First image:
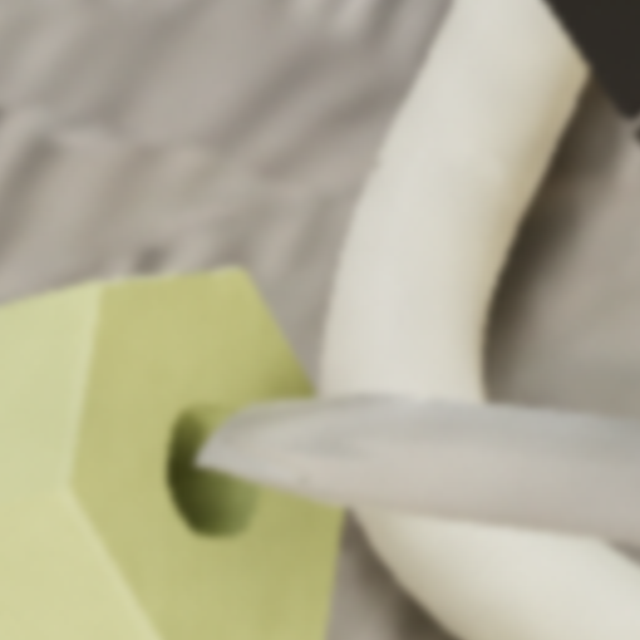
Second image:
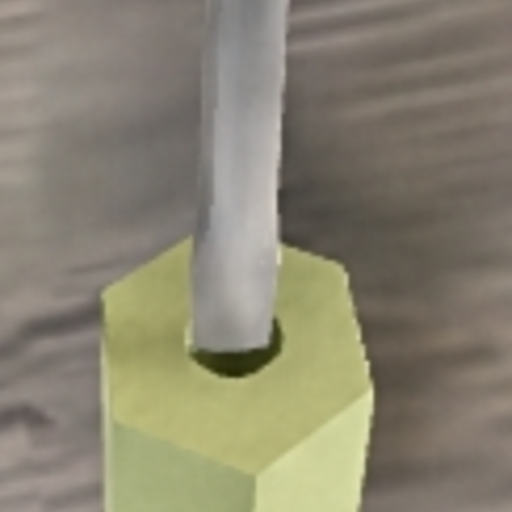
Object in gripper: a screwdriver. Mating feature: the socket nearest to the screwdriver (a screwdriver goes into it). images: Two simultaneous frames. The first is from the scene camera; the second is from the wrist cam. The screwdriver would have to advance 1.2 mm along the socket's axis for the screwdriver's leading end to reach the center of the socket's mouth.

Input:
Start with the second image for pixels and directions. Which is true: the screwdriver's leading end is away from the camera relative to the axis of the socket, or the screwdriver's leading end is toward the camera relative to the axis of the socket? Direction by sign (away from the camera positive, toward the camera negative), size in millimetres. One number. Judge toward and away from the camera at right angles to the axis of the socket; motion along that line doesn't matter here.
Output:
-1.6
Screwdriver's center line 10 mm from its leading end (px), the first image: x=404, y=454
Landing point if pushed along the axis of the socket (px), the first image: x=202, y=438
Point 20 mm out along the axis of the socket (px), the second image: x=245, y=152
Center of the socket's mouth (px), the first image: x=213, y=470
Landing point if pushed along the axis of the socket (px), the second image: x=229, y=357
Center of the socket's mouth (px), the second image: x=234, y=338
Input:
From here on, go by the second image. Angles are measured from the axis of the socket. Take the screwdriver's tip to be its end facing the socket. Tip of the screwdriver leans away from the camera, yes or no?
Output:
No
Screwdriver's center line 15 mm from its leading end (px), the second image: x=240, y=161
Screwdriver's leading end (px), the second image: x=230, y=347
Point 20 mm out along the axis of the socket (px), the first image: x=544, y=387
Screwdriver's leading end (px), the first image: x=222, y=433
